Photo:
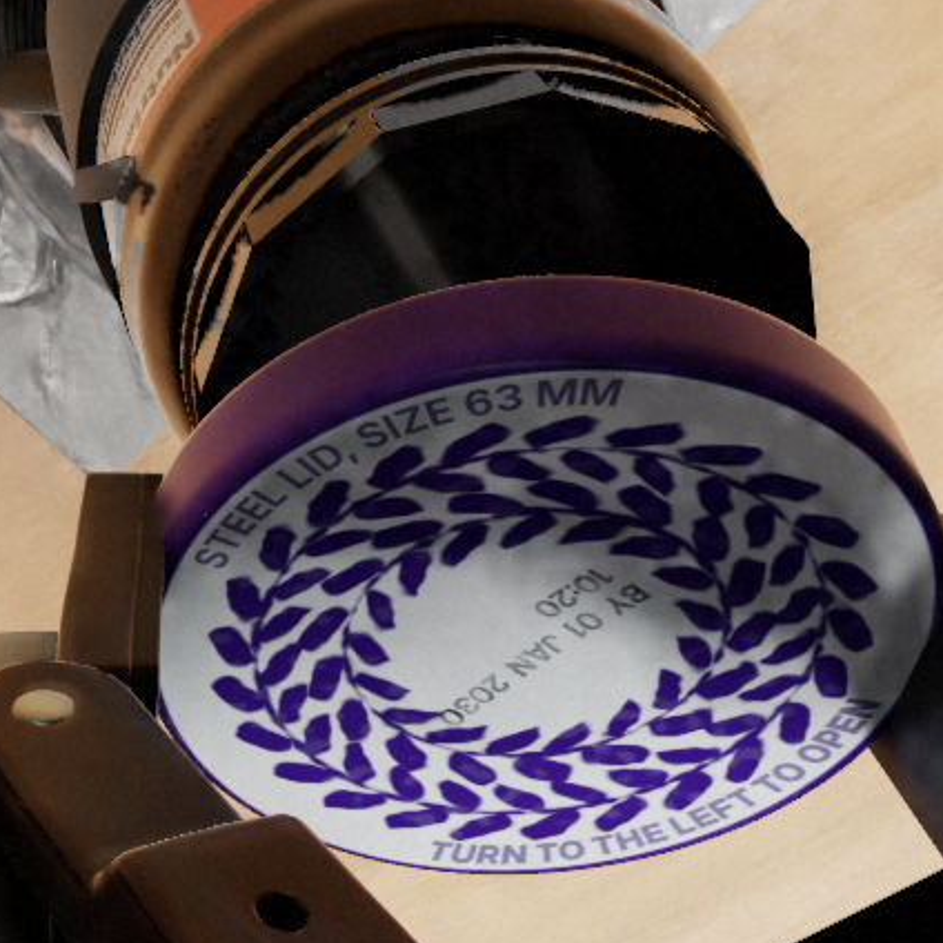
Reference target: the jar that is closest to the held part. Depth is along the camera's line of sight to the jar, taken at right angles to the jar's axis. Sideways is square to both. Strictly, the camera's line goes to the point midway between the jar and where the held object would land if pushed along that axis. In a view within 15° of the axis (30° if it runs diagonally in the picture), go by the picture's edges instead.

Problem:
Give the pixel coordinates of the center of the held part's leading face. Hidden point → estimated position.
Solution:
(518, 562)
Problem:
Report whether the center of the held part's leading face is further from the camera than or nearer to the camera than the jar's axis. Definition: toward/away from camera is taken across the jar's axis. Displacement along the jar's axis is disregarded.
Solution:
Further
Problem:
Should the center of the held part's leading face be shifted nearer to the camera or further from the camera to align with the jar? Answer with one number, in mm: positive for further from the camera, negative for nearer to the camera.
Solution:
-4
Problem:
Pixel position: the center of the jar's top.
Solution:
(514, 392)
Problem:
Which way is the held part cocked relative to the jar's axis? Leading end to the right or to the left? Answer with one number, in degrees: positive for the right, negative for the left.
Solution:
+11.9
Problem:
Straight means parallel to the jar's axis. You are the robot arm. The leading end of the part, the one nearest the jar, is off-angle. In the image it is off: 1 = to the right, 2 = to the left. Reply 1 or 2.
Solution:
1
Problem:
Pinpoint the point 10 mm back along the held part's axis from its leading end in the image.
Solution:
(536, 653)
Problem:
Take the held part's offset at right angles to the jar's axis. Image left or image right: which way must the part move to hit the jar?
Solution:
Image right
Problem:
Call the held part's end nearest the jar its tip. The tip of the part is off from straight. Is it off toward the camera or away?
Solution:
toward
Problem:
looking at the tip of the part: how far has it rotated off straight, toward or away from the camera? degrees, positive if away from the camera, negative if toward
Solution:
-10.7°
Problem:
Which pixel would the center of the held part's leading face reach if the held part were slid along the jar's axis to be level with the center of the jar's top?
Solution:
(466, 457)
